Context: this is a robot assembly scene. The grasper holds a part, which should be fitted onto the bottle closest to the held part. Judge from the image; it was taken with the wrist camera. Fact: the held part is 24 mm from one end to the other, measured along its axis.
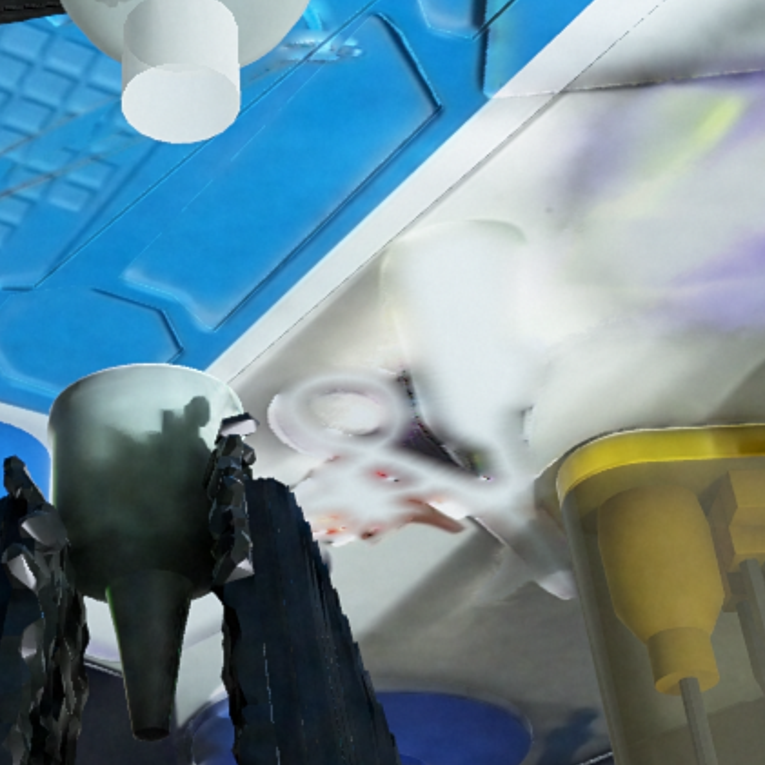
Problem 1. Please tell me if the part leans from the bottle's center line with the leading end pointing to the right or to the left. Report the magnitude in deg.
1° left
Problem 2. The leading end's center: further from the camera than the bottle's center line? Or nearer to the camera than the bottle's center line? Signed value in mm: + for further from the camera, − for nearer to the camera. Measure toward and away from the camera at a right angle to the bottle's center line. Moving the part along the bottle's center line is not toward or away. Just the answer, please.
-1.9
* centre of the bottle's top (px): [180, 104]
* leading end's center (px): [146, 417]
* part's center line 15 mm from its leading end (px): [150, 606]
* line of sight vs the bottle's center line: 47°
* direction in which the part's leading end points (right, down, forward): [-0.06, -0.74, 0.67]
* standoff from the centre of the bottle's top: 33.9 mm
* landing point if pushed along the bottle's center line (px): [147, 89]
